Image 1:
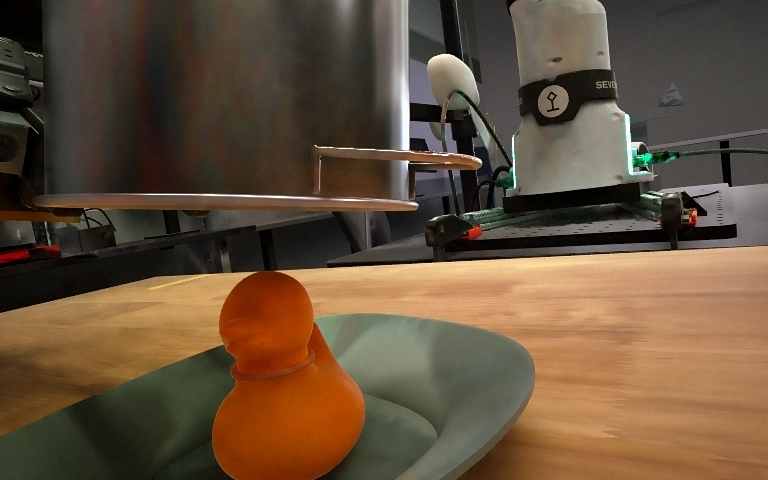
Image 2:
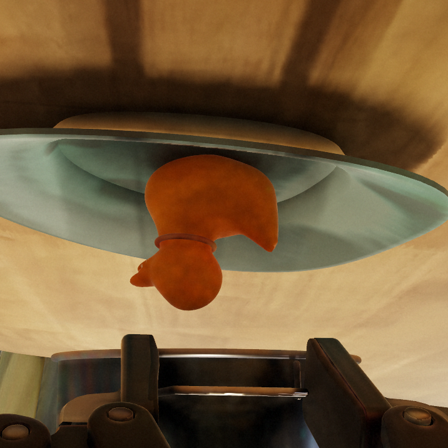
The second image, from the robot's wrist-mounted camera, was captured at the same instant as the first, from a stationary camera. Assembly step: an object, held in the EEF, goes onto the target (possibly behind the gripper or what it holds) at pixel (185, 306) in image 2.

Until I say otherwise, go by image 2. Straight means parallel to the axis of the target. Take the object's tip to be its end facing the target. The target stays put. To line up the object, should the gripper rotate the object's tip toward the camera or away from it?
Rotate the tip 6° away from the camera.
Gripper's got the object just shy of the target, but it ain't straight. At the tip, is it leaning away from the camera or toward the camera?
Toward
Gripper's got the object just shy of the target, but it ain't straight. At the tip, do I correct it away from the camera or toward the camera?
Away
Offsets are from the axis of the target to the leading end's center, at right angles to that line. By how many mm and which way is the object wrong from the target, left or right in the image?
6.8 mm right
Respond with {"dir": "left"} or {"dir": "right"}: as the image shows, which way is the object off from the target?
{"dir": "right"}
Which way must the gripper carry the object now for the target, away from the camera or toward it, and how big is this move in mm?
Away from the camera, 9.7 mm.
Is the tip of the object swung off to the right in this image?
No.
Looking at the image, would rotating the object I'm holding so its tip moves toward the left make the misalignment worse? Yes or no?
Yes
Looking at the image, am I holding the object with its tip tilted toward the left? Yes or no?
Yes
